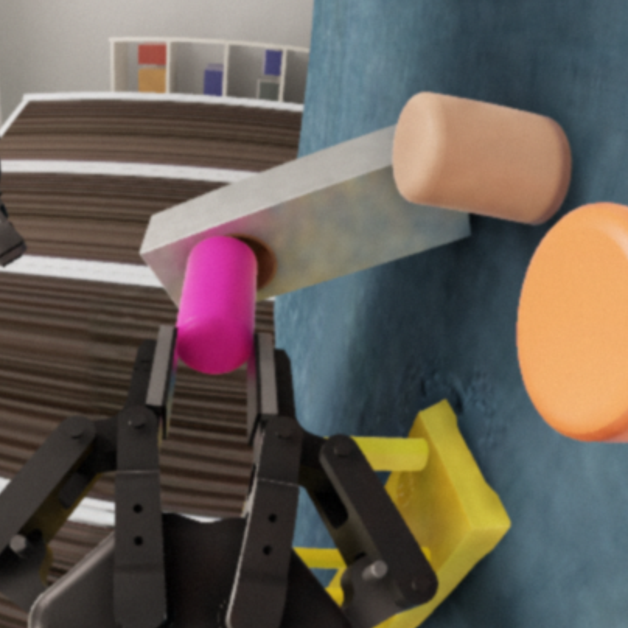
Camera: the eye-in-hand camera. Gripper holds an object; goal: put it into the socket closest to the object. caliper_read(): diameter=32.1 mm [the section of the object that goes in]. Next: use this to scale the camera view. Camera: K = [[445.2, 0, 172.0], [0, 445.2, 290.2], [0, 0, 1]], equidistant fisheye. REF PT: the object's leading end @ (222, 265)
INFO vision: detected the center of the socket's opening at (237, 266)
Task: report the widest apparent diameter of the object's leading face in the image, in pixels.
69 px
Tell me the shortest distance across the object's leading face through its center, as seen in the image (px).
57 px
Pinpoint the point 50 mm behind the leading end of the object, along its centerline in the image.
(215, 342)
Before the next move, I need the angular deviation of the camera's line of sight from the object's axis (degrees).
35°
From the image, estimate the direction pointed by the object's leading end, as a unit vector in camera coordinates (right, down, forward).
[0.13, -0.61, 0.78]
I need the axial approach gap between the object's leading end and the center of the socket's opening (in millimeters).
2 mm
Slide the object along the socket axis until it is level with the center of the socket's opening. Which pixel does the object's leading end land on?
(222, 262)
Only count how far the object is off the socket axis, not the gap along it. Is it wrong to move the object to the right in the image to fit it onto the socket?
No
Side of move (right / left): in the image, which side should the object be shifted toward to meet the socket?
Right
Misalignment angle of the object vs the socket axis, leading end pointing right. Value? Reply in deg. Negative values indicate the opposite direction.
-1
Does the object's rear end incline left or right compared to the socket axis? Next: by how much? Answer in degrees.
Right, 1°
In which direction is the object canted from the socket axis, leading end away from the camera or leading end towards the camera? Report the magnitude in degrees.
Away, 4°
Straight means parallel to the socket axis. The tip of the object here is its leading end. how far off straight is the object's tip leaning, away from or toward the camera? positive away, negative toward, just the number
+4°
